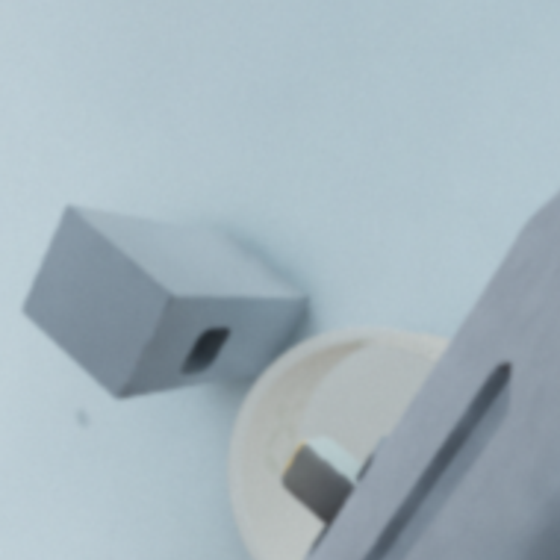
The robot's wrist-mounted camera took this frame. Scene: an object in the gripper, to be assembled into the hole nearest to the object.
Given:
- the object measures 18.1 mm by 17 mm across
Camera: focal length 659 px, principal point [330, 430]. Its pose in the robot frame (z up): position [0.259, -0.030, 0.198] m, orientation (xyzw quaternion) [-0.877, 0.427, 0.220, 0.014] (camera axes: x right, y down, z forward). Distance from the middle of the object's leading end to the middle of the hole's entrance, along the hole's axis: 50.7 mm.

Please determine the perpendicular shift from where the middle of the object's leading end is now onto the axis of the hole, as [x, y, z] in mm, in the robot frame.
[2.1, 0.0, -8.7]
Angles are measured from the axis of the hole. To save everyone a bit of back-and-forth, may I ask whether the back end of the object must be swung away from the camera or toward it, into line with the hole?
Away
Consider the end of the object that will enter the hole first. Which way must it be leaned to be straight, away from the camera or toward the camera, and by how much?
Toward the camera, 7.5°
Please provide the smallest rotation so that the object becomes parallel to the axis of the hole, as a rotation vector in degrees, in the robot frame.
[6, 0, -4]
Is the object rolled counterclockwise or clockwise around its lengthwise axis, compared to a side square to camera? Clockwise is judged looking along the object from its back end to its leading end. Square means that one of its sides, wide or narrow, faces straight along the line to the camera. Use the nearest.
counterclockwise
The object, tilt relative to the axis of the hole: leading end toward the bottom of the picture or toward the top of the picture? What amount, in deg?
0.9° down
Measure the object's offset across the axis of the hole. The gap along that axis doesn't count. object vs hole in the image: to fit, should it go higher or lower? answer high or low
high
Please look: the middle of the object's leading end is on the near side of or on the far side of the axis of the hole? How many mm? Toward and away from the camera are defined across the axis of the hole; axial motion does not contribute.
Hard to tell from this view: somewhere between 9.0 mm to the near side and 2.0 mm to the far side. I'd look again from closer, or from another side.
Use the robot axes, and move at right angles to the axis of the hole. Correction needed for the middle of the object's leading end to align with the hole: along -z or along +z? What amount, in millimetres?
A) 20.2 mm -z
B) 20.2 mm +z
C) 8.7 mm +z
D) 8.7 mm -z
D
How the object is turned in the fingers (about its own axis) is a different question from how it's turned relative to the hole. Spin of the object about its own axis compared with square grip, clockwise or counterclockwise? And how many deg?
0.0°
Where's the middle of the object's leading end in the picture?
[300, 456]
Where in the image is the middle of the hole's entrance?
[205, 351]
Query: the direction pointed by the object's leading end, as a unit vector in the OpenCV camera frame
[-0.73, -0.60, 0.34]
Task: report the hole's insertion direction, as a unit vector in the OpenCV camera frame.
[-0.74, -0.64, 0.21]
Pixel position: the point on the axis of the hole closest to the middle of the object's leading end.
[315, 446]
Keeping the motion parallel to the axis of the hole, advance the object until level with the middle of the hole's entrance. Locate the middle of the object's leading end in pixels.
[187, 357]
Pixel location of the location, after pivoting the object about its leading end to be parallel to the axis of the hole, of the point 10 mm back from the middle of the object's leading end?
[323, 477]
